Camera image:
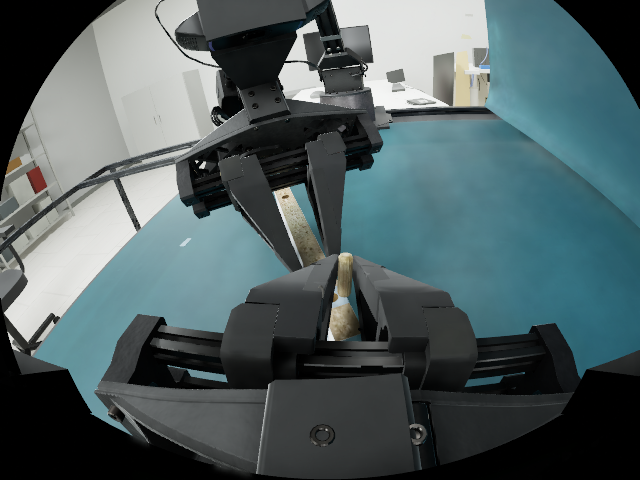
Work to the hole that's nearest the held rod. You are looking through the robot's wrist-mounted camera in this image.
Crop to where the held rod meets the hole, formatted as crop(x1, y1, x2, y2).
crop(300, 230, 400, 330)
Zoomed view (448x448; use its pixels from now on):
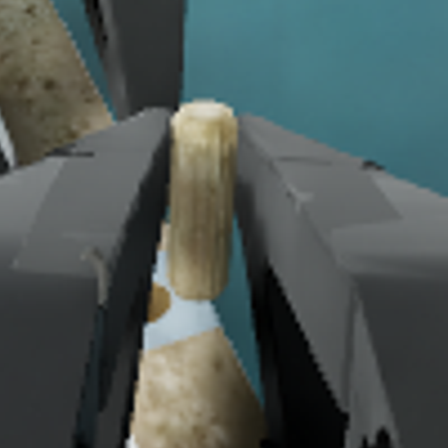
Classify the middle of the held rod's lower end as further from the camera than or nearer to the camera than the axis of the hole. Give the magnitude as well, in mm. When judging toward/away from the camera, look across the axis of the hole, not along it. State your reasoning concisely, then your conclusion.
Lower end at [197, 289], hole at [141, 303]
Gap along the axis ≈ 4.7 mm
Pushed straight in, it lands at [201, 315]
Its miss has a component of 22.2 px nearer to the camera
Scale that way ≈ 5.31 px/mm
Offset = 22.2 / 5.31 = 4.2 mm
So: nearer, 4.2 mm
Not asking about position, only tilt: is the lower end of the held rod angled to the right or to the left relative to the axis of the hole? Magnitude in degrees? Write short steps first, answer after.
Lower end at [197, 289]
20 mm back along its center line: [204, 147]
If it were straight, that would be at [177, 169]
The difference has a component of 31.3 px to the right
At about 8.34 px/mm, that's 31.3 / 8.34 = 3.8 mm
Its top leans asin(3.8 / 20) = 11° that way, so its lower end points to the left
So: left, 11 deg
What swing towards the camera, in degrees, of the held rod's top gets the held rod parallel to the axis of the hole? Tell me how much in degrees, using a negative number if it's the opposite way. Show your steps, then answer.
Lower end at [197, 289]
20 mm back along its center line: [204, 147]
If it were straight, that would be at [177, 169]
The difference has a component of 21.1 px further from the camera
At about 5.18 px/mm, that's 21.1 / 5.18 = 4.1 mm
Its top leans asin(4.1 / 20) = 12° that way, so its lower end points nearer to the camera
So: 12
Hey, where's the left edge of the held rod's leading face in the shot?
[166, 290]
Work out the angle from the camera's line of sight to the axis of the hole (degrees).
46 deg
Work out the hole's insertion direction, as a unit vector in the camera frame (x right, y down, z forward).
[0.17, 0.82, 0.54]
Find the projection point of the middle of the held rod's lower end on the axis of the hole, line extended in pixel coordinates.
[136, 277]
